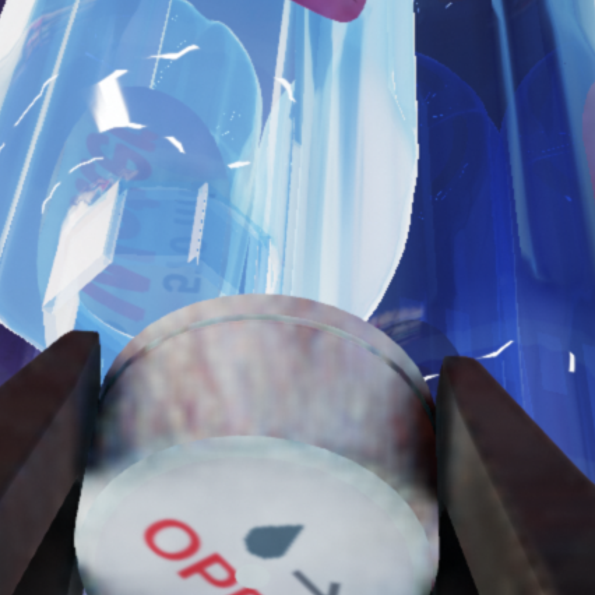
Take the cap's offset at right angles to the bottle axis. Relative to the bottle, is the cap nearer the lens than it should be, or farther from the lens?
Nearer
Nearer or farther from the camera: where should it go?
farther
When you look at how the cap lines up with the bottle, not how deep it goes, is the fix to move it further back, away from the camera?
Yes
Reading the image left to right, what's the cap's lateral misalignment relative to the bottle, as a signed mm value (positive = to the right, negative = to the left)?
+12.4 mm
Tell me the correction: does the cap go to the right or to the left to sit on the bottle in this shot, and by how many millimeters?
To the left, 12.4 millimeters
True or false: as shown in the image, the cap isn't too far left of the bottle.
True
